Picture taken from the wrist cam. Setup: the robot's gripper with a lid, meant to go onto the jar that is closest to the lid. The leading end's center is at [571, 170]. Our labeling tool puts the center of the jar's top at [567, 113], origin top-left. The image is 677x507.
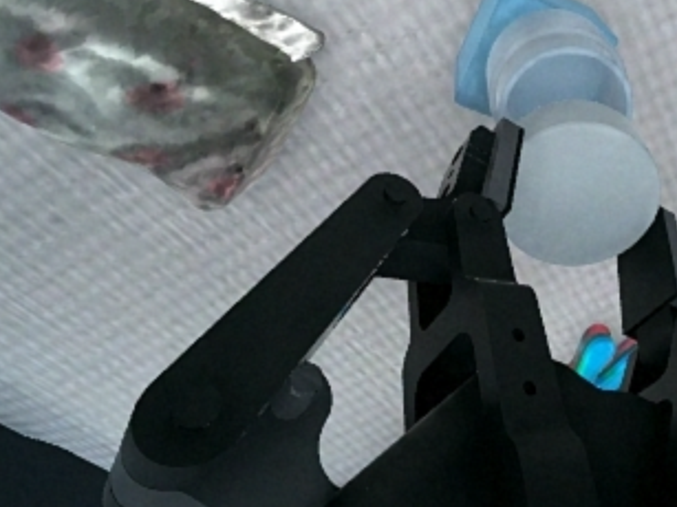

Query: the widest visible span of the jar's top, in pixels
138
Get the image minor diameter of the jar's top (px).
122
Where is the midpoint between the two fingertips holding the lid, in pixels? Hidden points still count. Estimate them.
[573, 193]
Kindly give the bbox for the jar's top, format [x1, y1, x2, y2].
[498, 47, 634, 172]
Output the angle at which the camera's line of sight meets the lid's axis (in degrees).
30
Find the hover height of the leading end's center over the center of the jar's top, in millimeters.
9.8
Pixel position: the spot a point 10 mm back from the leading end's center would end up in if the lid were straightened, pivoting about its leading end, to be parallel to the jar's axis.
[577, 186]
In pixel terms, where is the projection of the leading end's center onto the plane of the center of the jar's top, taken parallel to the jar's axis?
[566, 155]
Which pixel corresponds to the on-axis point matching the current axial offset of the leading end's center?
[572, 126]
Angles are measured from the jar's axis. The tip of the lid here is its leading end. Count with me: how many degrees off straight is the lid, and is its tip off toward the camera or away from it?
3 degrees, away from the camera.
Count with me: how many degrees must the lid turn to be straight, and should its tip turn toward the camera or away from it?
3 degrees, toward the camera.
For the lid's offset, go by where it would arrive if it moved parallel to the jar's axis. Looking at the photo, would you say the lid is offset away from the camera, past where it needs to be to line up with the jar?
Yes
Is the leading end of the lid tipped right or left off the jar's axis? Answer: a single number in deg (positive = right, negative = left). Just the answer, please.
3
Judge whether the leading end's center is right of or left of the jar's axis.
Left
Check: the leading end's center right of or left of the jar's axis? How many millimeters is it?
5.1 mm left
